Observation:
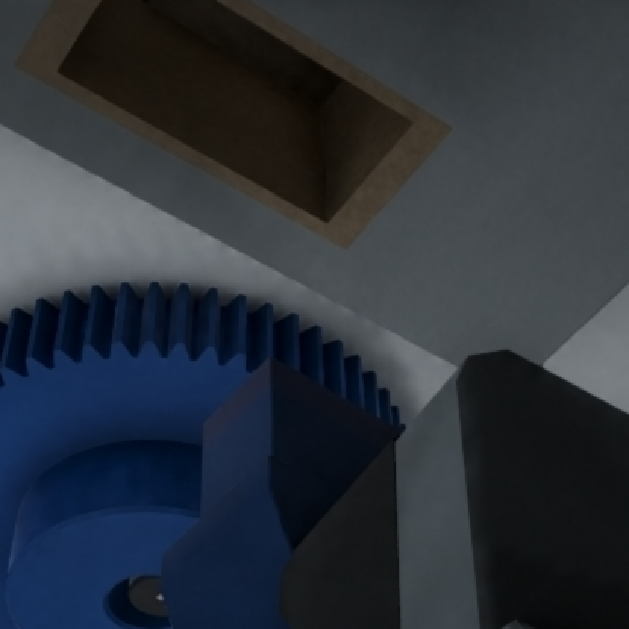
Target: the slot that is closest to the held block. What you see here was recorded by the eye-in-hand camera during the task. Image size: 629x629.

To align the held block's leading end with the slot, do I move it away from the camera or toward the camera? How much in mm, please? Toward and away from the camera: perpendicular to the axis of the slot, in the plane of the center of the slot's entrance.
10 mm toward
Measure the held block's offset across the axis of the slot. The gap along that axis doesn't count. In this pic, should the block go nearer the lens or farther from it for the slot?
Nearer
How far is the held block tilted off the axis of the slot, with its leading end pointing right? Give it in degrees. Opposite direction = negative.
0
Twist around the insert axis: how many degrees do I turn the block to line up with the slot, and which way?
4°, counterclockwise
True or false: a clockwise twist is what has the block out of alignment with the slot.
True
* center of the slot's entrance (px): (238,97)
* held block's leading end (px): (360,458)
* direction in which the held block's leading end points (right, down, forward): [-0.04, -0.70, 0.71]
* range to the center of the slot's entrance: 9.5 cm
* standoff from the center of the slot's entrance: 25 mm
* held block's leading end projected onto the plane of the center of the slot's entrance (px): (343,216)
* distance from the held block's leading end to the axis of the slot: 12 mm
